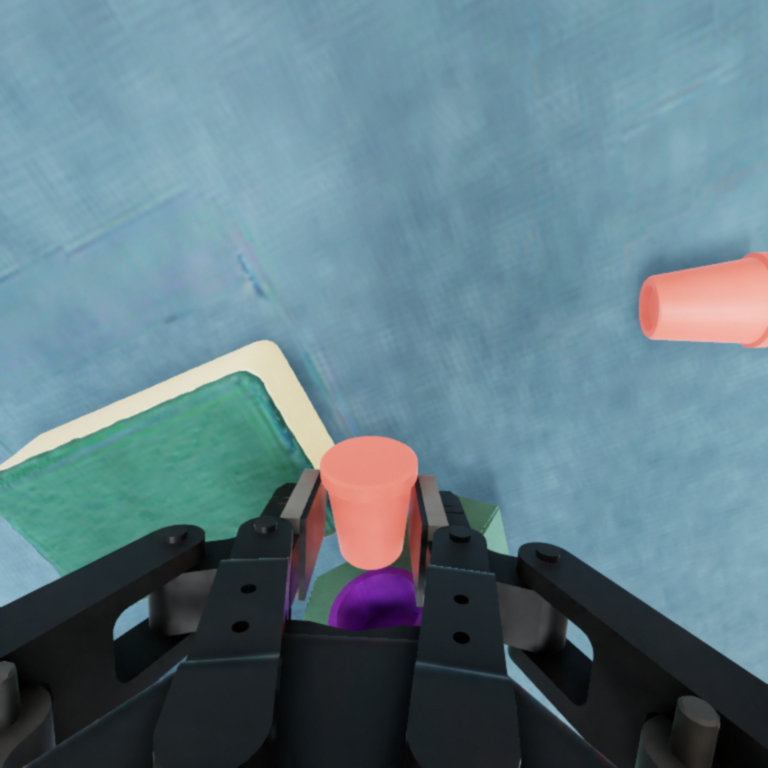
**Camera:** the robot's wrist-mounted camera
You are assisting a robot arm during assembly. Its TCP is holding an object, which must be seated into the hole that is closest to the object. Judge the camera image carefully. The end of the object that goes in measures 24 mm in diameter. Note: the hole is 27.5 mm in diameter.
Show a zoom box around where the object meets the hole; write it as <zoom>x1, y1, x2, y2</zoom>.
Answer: <zoom>250, 450, 560, 760</zoom>
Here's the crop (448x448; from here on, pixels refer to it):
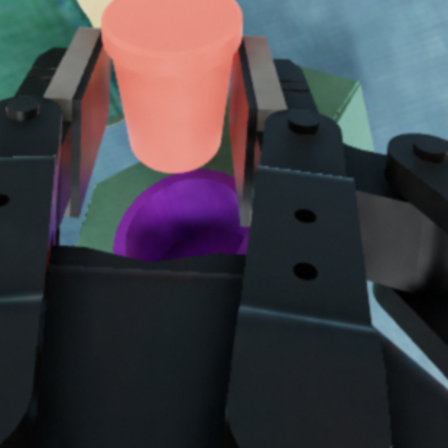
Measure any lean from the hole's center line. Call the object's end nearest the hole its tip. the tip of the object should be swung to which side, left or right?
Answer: right
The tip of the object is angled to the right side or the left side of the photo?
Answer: It is angled to the left side.
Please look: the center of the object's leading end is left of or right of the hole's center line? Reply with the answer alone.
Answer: Right
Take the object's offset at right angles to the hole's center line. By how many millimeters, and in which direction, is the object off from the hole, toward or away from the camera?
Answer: 11 mm away from the camera
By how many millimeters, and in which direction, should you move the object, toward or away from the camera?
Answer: 11 mm toward the camera
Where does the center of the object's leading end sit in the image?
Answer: (175,141)
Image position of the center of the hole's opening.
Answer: (185,229)
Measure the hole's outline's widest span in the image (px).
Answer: 129
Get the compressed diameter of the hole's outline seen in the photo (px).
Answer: 101
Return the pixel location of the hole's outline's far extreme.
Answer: (169,185)
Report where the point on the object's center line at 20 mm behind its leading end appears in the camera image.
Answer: (173,68)
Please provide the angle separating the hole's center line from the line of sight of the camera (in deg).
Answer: 42
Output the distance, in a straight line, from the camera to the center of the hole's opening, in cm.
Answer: 16.6 cm
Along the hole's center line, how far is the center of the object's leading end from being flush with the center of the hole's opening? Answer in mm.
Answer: 14 mm
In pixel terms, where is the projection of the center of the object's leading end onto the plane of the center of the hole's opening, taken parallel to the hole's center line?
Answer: (192,185)
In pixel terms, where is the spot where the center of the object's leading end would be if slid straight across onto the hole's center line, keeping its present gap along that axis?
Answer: (167,183)
